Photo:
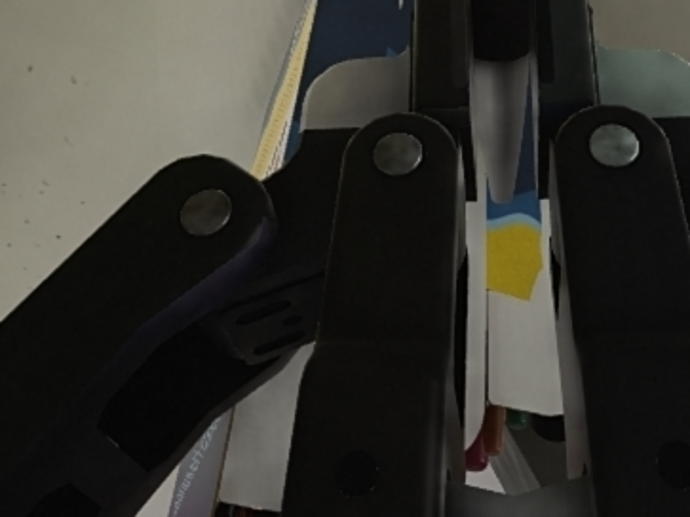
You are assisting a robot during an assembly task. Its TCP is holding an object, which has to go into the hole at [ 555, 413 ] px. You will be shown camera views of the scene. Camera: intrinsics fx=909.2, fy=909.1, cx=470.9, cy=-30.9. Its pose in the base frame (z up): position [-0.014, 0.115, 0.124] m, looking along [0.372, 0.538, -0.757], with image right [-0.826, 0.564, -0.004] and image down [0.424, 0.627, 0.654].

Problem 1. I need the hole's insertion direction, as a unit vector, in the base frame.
[0.55, 0.83, 0.00]

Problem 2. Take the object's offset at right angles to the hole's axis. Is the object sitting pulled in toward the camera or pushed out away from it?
Pulled in toward the camera, 11 mm.

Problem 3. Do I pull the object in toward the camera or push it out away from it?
Push it out away from the camera, 11 mm.

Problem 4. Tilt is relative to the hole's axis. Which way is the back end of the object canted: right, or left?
It's canted left.

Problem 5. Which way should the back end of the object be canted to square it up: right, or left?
It should be canted right.

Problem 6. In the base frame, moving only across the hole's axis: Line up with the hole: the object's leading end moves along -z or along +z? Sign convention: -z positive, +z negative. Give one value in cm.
1.0

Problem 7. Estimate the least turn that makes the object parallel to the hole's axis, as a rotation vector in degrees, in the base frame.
[-19, 13, -1]

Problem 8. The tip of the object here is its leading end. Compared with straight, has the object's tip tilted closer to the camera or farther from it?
Closer to the camera.

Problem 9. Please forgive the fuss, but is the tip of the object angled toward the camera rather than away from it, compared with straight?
Yes
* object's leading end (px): (502, 199)
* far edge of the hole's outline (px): (556, 386)
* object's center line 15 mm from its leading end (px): (499, 110)
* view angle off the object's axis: 58 degrees
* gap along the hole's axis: 9.7 cm
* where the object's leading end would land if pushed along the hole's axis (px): (499, 458)
